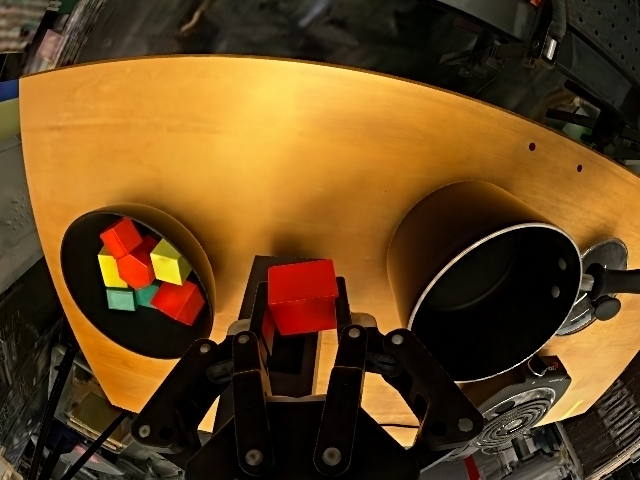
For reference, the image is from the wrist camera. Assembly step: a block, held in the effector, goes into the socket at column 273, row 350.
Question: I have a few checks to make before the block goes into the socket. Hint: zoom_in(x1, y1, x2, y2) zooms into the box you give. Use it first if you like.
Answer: zoom_in(210, 200, 450, 440)
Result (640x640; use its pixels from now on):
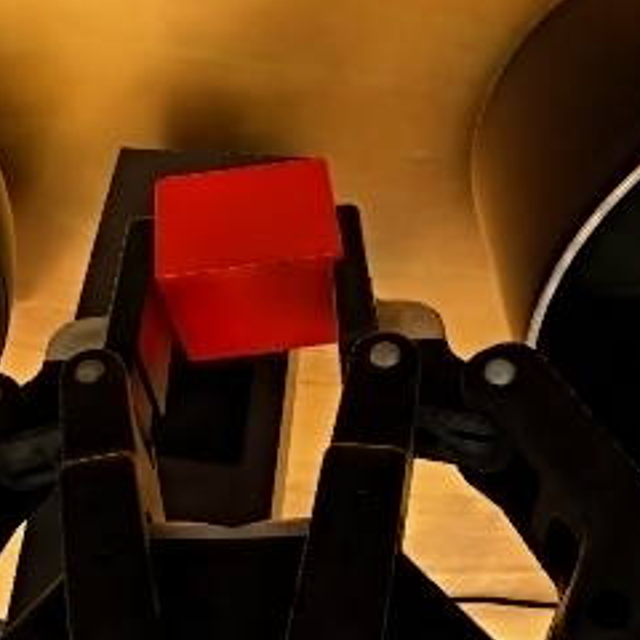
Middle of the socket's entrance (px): (168, 400)
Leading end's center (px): (264, 306)
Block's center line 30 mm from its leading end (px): (247, 229)
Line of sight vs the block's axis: 32°
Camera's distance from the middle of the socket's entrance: 21.8 cm
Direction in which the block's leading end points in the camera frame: [0.09, 0.71, 0.70]
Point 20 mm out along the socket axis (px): (154, 371)
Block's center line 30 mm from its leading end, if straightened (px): (253, 239)
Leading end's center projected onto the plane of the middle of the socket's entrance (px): (273, 359)

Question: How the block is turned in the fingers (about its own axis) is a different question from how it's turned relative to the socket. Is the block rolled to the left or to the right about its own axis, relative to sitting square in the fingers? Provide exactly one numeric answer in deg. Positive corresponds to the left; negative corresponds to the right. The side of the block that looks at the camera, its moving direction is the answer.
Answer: -4

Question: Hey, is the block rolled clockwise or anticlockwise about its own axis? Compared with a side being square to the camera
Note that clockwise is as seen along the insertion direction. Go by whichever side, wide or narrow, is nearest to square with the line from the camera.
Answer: Clockwise

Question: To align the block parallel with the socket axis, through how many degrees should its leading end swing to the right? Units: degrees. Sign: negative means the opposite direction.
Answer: -1

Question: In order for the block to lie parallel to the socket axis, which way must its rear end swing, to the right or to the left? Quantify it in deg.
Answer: Right, 1°

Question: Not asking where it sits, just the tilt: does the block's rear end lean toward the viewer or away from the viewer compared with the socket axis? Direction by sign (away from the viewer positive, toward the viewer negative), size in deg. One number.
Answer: 5

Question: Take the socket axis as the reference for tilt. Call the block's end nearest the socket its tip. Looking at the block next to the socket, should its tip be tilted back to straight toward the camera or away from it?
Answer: Its tip should be tilted back away from the camera.

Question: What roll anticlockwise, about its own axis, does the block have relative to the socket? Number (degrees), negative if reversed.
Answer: 12

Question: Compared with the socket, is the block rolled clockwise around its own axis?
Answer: No

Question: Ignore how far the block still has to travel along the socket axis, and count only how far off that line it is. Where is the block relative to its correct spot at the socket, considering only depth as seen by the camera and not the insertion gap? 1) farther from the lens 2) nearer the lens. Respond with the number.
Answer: 1

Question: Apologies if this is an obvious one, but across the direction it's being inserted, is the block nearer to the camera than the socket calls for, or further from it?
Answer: further

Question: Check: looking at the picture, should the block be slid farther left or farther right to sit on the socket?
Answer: Farther left

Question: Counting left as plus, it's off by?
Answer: -29.3 mm
